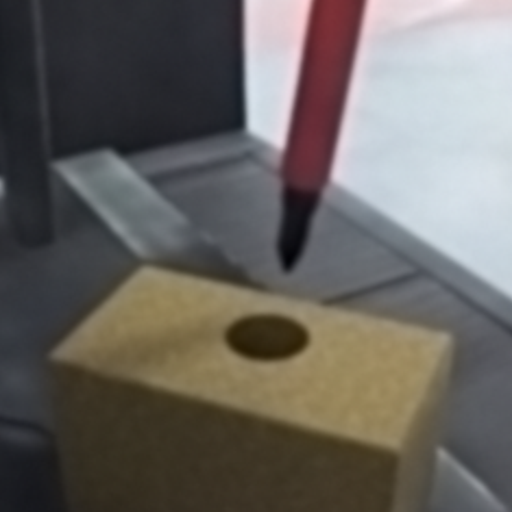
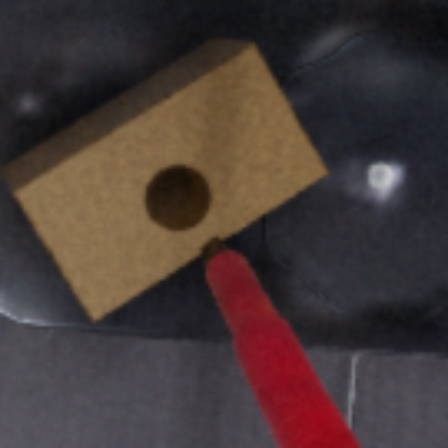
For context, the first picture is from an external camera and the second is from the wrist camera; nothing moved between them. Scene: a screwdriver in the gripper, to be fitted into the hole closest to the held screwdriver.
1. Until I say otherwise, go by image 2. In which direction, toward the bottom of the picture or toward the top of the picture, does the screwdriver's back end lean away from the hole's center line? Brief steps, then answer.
Leading end at [211, 242]
50 mm back along its center line: [266, 351]
If it were straight, that would be at [291, 303]
The difference has a component of 48.2 px toward the bottom of the picture
At about 6.68 px/mm, that's 48.2 / 6.68 = 7.2 mm
Its back end leans asin(7.2 / 50) = 8° that way, so its leading end points toward the top of the picture
Answer: down

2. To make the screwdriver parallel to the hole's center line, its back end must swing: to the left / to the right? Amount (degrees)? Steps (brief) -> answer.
Leading end at [211, 242]
50 mm back along its center line: [266, 351]
If it were straight, that would be at [291, 303]
The difference has a component of 23.5 px to the left
At about 6.57 px/mm, that's 23.5 / 6.57 = 3.6 mm
Its back end leans asin(3.6 / 50) = 4° that way, so its leading end points to the right
Answer: 4 deg right

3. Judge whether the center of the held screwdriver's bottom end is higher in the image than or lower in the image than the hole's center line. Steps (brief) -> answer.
Leading end at [211, 242], hole at [178, 198]
Gap along the axis ≈ 6.3 mm
Pushed straight in, it lands at [203, 235]
Its miss has a component of 38.5 px toward the bottom of the picture
Scale that way ≈ 5.27 px/mm
Offset = 38.5 / 5.27 = 7.3 mm
Answer: lower

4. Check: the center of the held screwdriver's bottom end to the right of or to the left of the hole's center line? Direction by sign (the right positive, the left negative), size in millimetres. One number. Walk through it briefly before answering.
Leading end at [211, 242], hole at [178, 198]
Gap along the axis ≈ 6.3 mm
Pushed straight in, it lands at [203, 235]
Its miss has a component of 25.8 px to the right
Scale that way ≈ 5.22 px/mm
Offset = 25.8 / 5.22 = 4.9 mm
Answer: 4.9
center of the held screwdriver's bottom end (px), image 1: [286, 271]
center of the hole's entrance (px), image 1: [267, 336]
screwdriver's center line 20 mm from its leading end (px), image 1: [311, 149]
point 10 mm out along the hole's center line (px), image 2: [189, 206]
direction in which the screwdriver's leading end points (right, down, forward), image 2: [-0.12, -0.19, 0.97]
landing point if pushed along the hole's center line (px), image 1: [286, 307]

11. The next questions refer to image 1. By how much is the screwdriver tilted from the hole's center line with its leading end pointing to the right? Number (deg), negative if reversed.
-9

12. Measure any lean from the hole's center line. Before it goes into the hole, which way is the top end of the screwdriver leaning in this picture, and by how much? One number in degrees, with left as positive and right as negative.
-9°

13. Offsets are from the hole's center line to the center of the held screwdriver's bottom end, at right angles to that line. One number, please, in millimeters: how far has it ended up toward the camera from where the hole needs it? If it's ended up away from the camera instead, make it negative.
-8.4 mm
